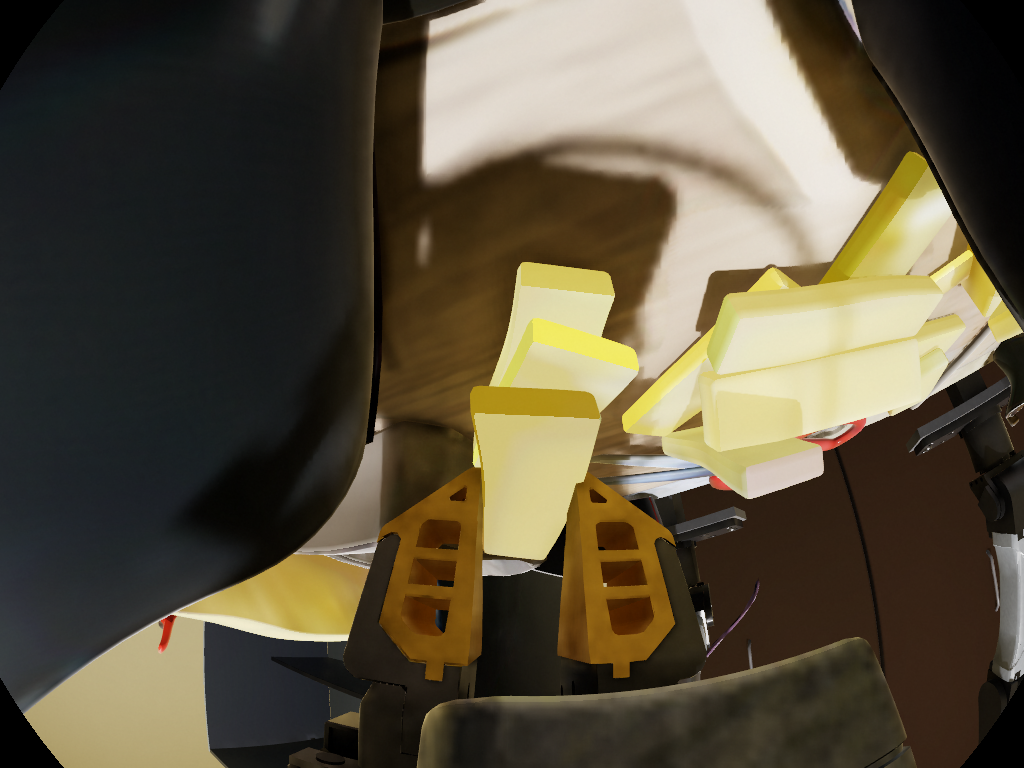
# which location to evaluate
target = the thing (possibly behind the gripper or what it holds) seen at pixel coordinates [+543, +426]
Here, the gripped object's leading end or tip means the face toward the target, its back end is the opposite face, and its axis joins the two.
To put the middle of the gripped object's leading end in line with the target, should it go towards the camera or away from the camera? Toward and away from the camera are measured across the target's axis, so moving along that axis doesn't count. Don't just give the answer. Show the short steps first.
Leading end at [524, 485], target at [543, 426]
Gap along the axis ≈ 11.8 mm
Pushed straight on, it lands at [521, 453]
Its miss has a component of 24.7 px away from the camera
Scale that way ≈ 1.2 px/mm
Offset = 24.7 / 1.2 = 20.6 mm
Answer: towards

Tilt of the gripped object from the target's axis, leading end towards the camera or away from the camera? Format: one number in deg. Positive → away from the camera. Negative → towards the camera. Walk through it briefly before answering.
If it were straight, the gripped object would be seen about 73° from end-on
It's seen about 60° from end-on
Its back end leans 73 - 60 = 13° towards the camera, so its leading end points away from the camera
Answer: 13

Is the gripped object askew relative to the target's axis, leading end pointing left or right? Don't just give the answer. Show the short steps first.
Leading end at [524, 485]
10 mm back along its center line: [525, 511]
If it were straight, that would be at [527, 514]
The difference has a component of 1.8 px left
At about 3.05 px/mm, that's 1.8 / 3.05 = 0.6 mm
Its back end leans asin(0.6 / 10) = 3° that way, so its leading end points right
Answer: right
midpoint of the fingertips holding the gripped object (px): [527, 472]
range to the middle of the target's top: 12.4 cm
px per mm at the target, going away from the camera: 1.4
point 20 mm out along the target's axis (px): [550, 489]
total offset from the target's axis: 22.0 mm
